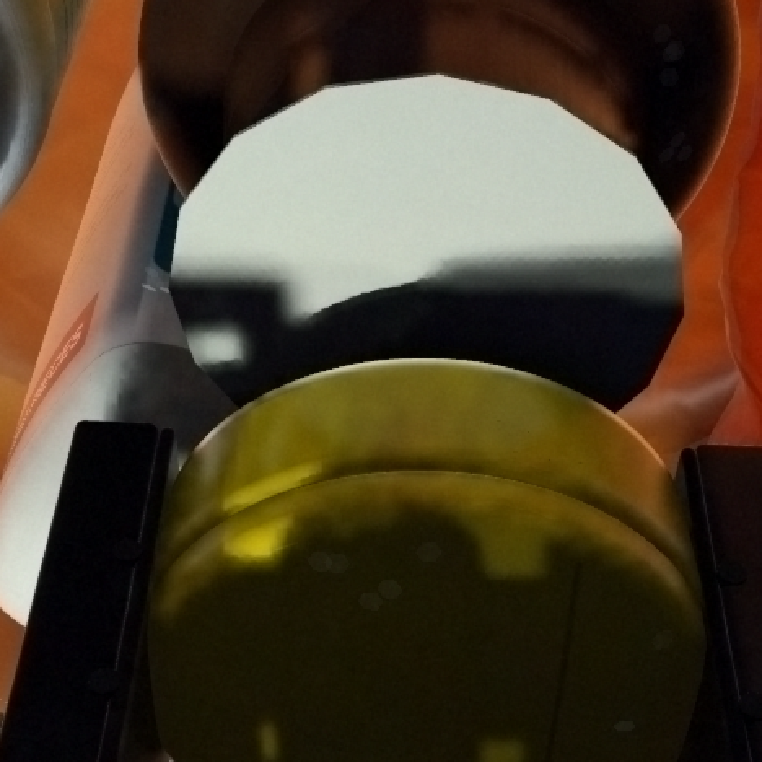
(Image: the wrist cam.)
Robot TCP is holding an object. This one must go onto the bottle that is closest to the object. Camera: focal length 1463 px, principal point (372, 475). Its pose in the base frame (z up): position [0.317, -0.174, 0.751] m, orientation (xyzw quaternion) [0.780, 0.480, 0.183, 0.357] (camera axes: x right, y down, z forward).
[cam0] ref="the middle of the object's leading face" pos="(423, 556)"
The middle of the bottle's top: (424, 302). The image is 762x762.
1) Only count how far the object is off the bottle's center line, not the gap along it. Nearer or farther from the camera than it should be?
farther

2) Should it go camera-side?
Yes.

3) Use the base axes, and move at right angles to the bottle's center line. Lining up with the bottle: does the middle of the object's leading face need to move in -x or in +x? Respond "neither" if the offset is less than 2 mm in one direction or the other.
-x

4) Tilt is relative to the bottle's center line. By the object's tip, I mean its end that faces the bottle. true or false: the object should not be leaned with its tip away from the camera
true

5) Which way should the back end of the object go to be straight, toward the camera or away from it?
Away from the camera, by 2°.

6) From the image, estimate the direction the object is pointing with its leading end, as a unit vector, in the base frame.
[0.02, -0.04, -1.00]

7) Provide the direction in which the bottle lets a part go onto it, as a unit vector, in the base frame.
[0.00, 0.00, -1.00]

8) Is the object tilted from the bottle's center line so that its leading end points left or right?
Left

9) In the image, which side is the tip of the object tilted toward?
Left

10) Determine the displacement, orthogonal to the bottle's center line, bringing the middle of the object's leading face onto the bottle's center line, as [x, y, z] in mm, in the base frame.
[-15.9, 7.8, 0.0]

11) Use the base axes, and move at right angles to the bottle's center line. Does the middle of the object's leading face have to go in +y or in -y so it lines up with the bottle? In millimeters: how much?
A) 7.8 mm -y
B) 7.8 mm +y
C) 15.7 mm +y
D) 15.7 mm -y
B

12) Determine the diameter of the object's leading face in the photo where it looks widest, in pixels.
525 px

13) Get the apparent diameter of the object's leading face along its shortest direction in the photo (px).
351 px

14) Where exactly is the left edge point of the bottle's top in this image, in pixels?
(168, 291)

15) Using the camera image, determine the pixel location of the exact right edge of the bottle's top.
(684, 313)

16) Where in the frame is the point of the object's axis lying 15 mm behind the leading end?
(422, 718)

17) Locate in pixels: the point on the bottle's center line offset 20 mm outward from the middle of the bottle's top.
(414, 511)

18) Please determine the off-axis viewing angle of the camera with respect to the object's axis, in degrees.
48 deg

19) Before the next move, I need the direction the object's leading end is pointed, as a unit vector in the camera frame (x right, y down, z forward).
[0.03, -0.71, 0.71]

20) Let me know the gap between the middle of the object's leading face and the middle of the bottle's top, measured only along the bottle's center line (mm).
9.0 mm

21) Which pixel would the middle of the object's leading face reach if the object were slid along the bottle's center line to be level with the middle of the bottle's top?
(426, 470)

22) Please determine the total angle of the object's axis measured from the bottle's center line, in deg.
3 deg
